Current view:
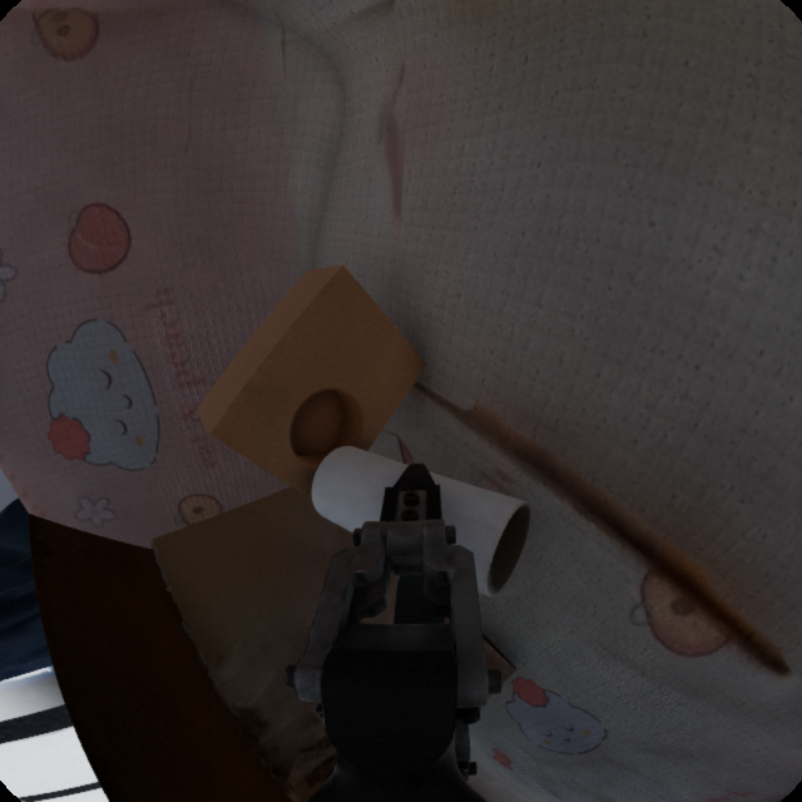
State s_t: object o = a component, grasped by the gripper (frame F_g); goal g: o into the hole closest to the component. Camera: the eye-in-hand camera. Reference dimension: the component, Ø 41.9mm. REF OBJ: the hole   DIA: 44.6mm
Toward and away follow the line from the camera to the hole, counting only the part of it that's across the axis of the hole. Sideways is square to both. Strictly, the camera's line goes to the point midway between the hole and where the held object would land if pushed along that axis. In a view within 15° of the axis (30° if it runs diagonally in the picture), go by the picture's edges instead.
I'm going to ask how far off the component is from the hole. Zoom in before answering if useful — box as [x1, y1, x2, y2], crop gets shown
[240, 320, 550, 630]
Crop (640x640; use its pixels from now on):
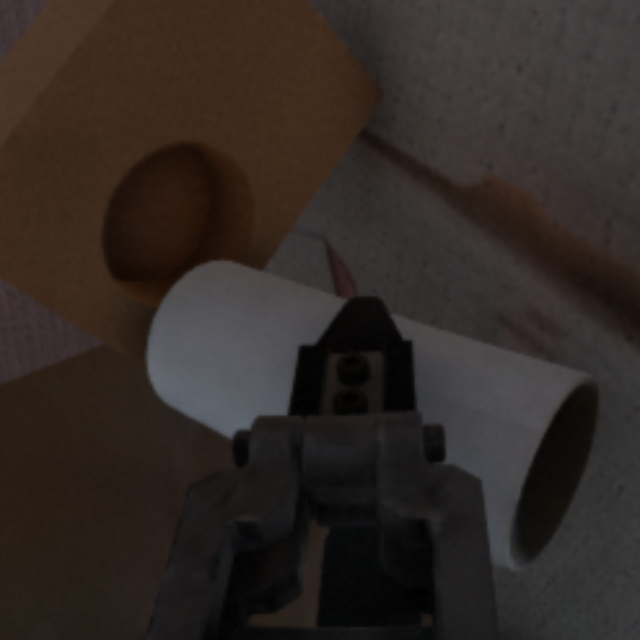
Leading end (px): (208, 336)
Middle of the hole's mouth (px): (182, 226)
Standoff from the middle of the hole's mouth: 8 mm
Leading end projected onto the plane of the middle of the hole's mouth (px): (194, 326)

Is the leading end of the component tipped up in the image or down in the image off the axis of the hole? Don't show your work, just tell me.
Down

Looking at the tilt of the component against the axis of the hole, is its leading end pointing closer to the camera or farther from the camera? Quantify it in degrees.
Closer, 7.8°

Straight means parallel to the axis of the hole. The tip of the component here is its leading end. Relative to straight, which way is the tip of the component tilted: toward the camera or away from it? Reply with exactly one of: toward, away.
toward

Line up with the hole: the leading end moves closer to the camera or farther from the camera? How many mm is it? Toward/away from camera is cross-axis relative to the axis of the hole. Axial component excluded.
Closer, 21 mm

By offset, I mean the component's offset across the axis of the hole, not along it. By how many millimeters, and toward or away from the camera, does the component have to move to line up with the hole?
21 mm toward the camera.
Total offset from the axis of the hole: 29 mm
